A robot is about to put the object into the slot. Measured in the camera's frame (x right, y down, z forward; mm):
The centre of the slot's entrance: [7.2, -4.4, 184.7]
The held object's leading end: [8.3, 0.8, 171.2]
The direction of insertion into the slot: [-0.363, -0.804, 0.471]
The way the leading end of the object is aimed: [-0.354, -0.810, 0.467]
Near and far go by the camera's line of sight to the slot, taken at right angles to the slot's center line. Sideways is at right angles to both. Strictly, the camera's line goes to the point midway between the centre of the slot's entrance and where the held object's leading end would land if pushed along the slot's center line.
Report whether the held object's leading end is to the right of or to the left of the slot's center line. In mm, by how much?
0.7 mm left
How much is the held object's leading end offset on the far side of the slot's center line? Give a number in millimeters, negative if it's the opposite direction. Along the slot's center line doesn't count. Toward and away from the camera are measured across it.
-9.5
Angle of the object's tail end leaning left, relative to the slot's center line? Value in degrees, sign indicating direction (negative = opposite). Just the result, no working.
+1
